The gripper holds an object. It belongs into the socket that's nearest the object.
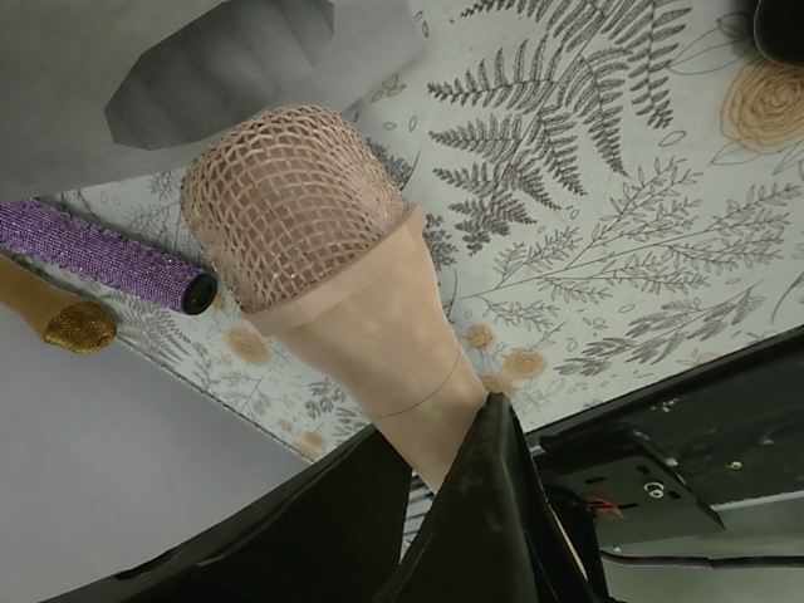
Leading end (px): [242, 130]
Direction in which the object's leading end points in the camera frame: [-0.49, -0.78, -0.39]

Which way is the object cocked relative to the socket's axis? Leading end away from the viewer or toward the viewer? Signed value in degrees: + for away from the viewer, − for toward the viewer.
-1

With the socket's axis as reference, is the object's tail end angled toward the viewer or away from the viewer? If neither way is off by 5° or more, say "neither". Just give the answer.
neither
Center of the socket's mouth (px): [234, 83]

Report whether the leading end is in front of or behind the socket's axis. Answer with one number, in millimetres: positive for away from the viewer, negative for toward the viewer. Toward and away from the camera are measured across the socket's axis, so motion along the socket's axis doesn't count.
-4
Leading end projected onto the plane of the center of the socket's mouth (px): [211, 86]
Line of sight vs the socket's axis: 72°
